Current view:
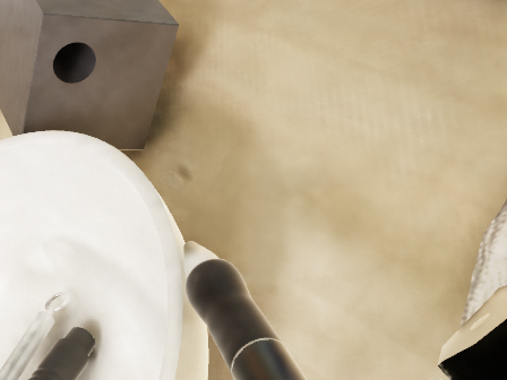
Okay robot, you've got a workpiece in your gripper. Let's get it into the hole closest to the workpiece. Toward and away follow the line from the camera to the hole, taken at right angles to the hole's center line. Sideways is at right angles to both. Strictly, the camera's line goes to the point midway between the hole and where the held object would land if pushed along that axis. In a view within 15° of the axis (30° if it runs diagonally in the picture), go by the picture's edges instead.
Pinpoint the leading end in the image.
(189, 245)
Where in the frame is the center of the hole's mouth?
(74, 63)
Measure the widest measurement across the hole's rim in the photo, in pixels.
45 px
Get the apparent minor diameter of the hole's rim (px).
39 px
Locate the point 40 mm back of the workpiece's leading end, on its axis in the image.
(250, 347)
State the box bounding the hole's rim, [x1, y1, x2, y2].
[52, 42, 95, 83]
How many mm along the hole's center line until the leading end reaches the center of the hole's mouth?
92.9 mm
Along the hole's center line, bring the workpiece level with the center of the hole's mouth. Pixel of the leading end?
(68, 52)
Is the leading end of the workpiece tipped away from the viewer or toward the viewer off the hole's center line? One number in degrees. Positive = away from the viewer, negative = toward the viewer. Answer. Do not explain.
13
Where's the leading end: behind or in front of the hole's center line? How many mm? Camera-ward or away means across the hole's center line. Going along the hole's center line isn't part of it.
in front, 4.4 mm
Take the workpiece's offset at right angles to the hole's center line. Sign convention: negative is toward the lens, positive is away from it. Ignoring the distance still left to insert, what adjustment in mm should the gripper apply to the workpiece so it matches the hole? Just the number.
4.4
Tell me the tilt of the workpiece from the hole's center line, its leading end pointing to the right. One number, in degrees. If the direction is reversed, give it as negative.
1
